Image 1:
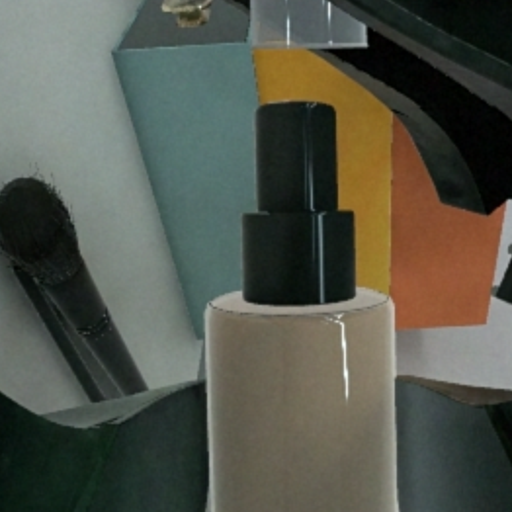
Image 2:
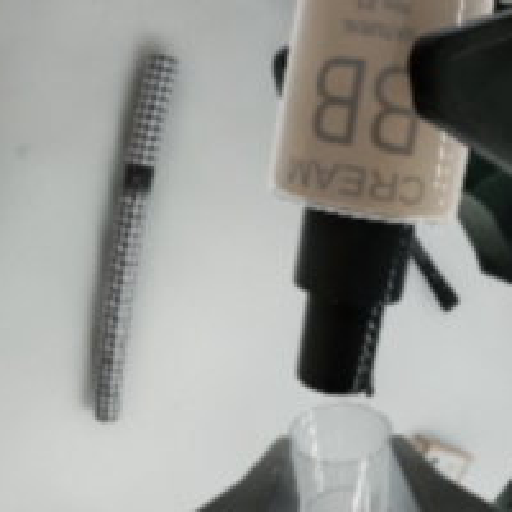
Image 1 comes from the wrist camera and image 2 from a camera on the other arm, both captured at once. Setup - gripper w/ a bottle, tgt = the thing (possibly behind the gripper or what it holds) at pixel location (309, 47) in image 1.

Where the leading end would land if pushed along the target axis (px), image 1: (293, 47)
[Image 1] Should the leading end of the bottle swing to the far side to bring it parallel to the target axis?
No
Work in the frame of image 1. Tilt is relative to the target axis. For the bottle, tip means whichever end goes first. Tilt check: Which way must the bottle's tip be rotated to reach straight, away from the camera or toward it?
The tip must be rotated 14° toward the camera.
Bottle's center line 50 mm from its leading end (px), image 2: (371, 144)
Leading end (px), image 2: (332, 381)
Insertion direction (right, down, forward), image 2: [0.02, 0.91, 0.41]
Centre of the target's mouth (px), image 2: (340, 430)
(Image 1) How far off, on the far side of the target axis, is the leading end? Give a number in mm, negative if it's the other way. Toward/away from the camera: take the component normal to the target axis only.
-1
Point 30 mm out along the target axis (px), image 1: (312, 199)
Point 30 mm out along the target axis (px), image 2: (334, 305)
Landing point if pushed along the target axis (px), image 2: (334, 423)
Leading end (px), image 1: (294, 106)
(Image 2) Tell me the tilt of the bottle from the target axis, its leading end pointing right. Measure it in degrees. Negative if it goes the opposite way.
-11
